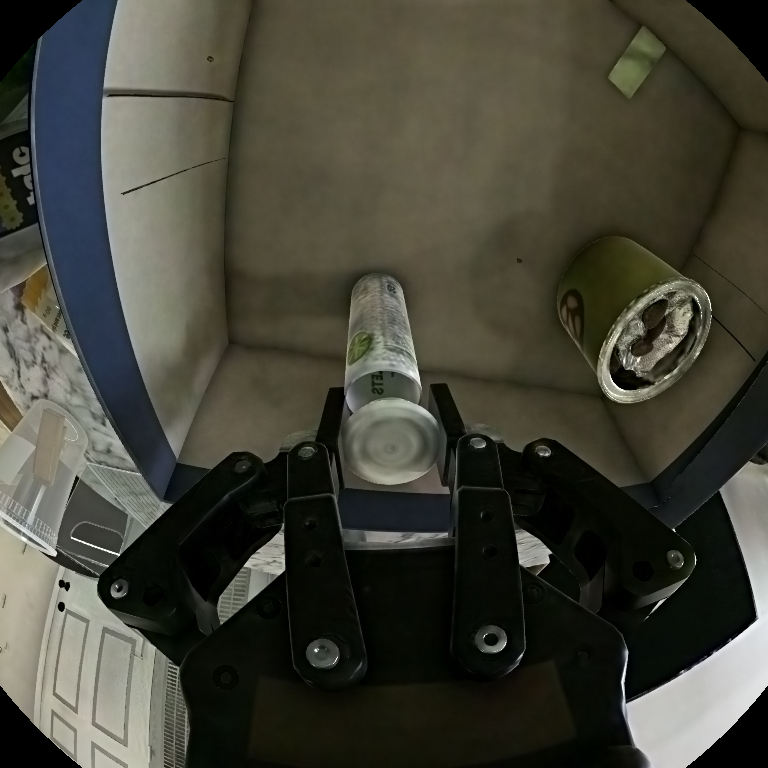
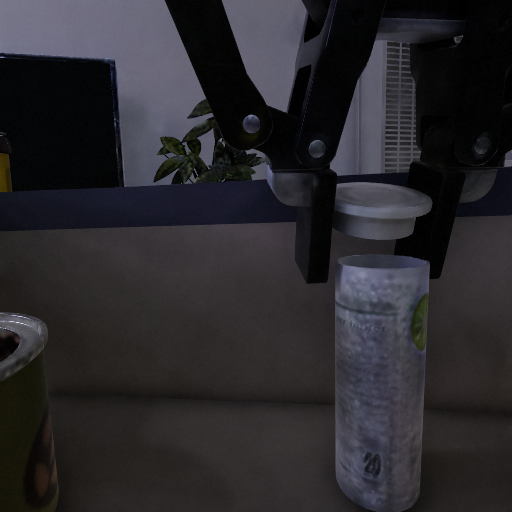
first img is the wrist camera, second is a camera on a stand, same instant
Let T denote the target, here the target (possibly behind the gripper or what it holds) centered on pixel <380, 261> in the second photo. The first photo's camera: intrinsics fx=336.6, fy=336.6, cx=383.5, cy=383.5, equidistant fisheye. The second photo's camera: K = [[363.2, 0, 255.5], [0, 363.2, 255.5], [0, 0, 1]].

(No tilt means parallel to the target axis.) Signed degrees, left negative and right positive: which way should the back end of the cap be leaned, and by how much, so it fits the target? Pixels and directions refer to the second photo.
-7°

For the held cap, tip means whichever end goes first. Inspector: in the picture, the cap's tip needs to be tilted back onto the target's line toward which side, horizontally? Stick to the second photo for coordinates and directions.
Right

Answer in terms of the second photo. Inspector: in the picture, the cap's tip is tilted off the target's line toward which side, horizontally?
Left

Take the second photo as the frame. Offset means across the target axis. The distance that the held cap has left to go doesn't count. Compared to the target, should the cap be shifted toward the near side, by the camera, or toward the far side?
Toward the near side, 3.3 mm.

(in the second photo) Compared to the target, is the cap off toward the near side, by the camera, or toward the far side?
Toward the far side, 3.3 mm.

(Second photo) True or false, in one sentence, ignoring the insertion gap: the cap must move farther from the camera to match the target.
False, it must not move farther from the camera.

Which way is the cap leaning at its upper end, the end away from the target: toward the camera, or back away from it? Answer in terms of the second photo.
Toward the camera

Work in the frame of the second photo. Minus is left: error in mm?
-3.5 mm

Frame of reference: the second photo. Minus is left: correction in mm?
3.5 mm

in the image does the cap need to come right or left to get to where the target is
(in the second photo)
right
